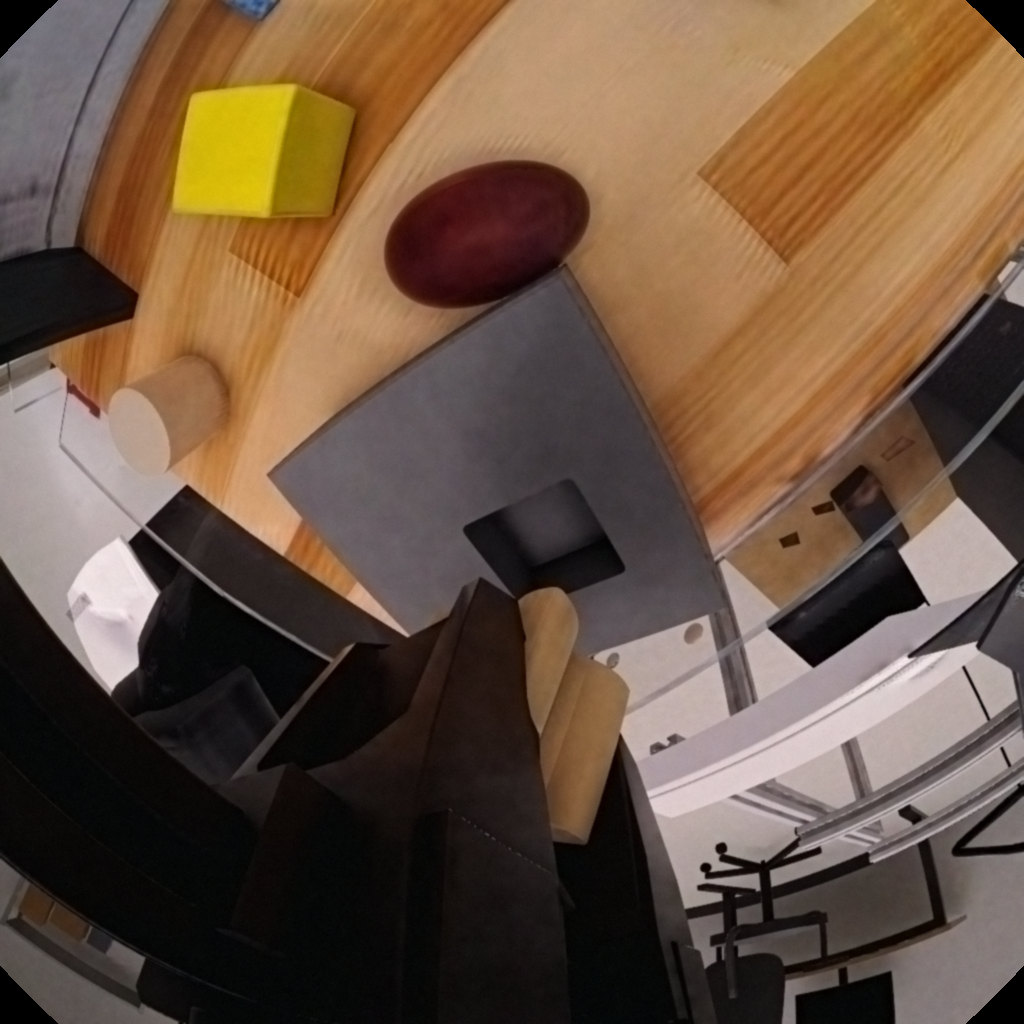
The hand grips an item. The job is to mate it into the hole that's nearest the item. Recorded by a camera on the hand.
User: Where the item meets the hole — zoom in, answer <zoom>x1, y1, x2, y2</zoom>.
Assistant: <zoom>220, 290, 690, 760</zoom>
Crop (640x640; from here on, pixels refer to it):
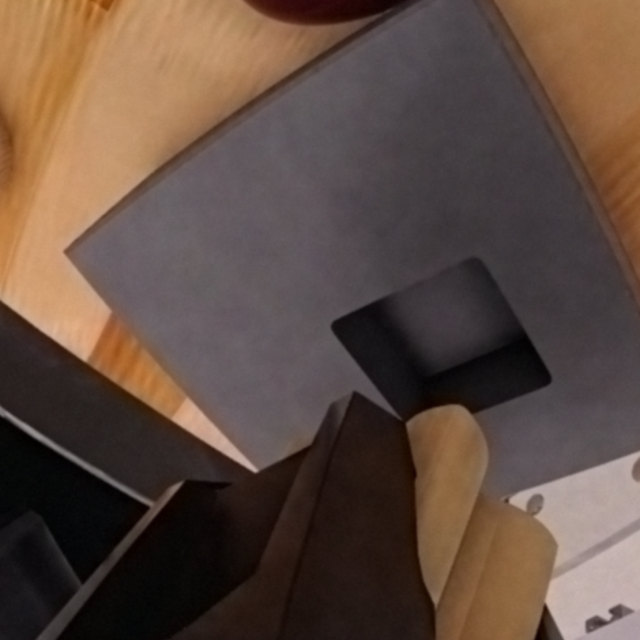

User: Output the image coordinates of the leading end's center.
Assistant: (423, 495)

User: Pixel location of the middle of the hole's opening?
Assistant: (442, 354)

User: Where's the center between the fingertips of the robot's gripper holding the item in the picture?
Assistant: (388, 552)

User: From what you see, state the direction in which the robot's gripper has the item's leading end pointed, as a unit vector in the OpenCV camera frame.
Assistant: [0.34, -0.56, 0.75]

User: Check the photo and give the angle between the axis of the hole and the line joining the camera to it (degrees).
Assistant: 38°

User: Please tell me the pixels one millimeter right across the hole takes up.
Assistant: 6.5

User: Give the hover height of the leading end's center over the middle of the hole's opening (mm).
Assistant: 31.6 mm

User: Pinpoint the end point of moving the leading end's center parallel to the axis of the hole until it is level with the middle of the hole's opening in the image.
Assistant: (445, 333)

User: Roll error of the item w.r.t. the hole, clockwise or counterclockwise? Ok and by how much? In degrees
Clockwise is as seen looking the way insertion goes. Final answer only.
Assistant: Counterclockwise, 1°

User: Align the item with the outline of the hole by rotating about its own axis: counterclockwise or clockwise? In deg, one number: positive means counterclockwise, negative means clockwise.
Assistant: -1

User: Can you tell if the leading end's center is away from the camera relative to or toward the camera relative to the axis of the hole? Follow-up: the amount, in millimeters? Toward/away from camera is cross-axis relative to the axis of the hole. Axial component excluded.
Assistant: Toward, 4.0 mm

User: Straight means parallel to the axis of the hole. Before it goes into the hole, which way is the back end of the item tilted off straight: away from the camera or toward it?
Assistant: The back end is tilted 4° away from the camera.

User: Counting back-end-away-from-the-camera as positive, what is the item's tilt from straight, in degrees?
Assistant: 4 degrees

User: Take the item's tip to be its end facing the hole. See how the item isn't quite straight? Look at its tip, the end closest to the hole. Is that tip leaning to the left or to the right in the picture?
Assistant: Right

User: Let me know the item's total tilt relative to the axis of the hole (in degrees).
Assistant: 13°
